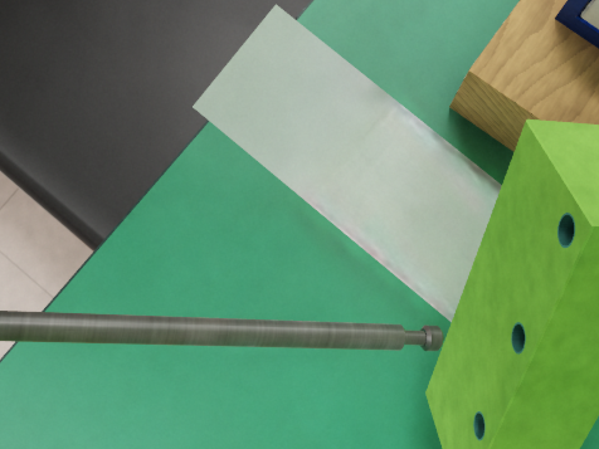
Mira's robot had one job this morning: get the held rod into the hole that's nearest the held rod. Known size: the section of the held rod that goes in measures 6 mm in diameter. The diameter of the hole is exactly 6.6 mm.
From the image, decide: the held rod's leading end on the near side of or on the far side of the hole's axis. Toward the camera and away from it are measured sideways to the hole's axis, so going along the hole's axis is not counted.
Far side
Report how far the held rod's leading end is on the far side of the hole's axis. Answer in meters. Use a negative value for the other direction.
+0.0015
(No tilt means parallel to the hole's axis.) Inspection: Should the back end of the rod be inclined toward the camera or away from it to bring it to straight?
The back end should be inclined 8° away from the camera.
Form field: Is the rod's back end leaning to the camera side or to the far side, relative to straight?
The back end leans 8° to the camera side.
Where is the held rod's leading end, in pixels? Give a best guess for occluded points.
(439, 338)
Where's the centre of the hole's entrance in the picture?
(518, 338)
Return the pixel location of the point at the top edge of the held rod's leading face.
(439, 325)
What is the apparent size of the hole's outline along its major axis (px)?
28
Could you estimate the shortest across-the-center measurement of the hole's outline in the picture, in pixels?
13
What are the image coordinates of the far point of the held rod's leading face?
(433, 338)
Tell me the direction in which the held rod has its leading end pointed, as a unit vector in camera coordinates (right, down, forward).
[0.95, 0.05, 0.32]
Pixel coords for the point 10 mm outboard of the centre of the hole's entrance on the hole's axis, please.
(478, 337)
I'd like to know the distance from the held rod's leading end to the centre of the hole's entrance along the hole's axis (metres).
0.0190
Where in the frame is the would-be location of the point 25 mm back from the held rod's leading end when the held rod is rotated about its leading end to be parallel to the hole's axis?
(334, 335)
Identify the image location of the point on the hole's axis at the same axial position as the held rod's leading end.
(441, 336)
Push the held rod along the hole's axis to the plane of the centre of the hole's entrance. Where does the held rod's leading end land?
(515, 340)
